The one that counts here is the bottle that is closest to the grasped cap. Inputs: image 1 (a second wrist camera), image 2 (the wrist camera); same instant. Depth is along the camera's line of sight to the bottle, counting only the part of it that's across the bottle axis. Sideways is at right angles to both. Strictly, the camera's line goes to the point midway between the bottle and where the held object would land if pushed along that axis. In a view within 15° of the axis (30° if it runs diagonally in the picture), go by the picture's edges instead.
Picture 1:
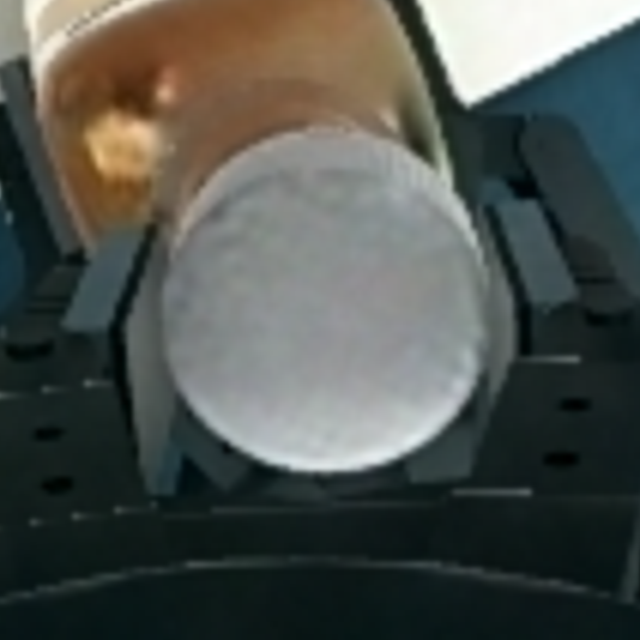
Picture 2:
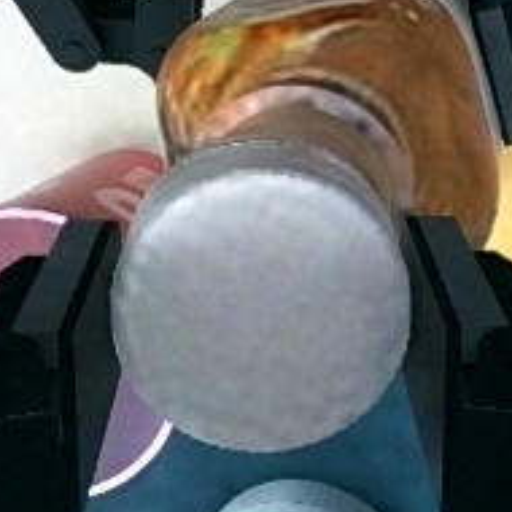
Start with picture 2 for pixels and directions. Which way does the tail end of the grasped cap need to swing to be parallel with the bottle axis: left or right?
left

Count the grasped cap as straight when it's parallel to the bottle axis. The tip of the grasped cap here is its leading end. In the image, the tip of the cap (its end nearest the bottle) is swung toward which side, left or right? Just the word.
left

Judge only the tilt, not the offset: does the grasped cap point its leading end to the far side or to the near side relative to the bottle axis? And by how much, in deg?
6° to the far side

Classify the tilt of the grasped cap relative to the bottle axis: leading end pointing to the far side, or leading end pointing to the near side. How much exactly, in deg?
6° to the far side
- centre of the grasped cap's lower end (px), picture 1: (326, 276)
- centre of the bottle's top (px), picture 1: (299, 235)
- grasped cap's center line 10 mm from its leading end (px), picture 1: (326, 306)
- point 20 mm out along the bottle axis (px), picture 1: (331, 282)
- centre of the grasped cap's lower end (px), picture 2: (261, 266)
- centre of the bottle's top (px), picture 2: (284, 222)
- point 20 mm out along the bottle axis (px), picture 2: (256, 271)
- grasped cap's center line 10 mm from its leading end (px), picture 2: (261, 295)
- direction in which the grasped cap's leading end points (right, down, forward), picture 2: [-0.02, -0.20, 0.98]
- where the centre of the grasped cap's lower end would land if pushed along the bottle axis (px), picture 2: (285, 222)
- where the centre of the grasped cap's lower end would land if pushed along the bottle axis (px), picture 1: (298, 235)
